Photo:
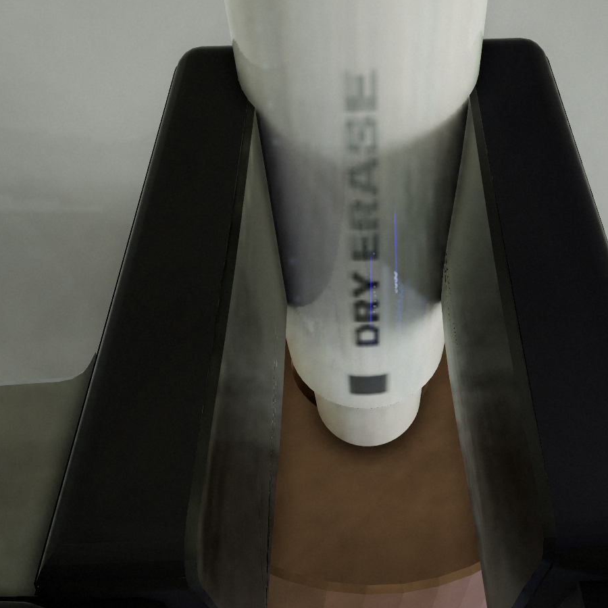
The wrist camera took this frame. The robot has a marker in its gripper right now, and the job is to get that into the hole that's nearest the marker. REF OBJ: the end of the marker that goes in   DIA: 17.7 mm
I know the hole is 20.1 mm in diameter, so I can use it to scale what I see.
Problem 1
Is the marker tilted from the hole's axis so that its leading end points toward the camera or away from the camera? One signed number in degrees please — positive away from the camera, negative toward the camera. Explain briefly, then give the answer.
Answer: If it were straight, the marker would be seen about 41° from end-on
It's seen about 28° from end-on
Its tail end leans 41 - 28 = 13° toward the camera, so its leading end points away from the camera
Answer: 13

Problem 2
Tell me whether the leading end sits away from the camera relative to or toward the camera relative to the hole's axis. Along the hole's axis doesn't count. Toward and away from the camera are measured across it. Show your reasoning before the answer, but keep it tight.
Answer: Leading end at (368, 399), hole at (360, 363)
Gap along the axis ≈ 4.2 mm
Pushed straight in, it lands at (364, 420)
Its miss has a component of 55.0 px toward the camera
Scale that way ≈ 5.69 px/mm
Offset = 55.0 / 5.69 = 9.7 mm
Answer: Toward

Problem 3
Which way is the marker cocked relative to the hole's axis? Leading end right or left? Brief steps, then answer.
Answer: Leading end at (368, 399)
50 mm back along its center line: (359, 66)
If it were straight, that would be at (439, 19)
The difference has a component of 67.0 px left
At about 12.12 px/mm, that's 67.0 / 12.12 = 5.5 mm
Its tail end leans asin(5.5 / 50) = 6° that way, so its leading end points right
Answer: Right
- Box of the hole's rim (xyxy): [291, 315, 428, 422]
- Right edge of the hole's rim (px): (429, 376)
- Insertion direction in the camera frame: [-0.13, 0.85, 0.51]
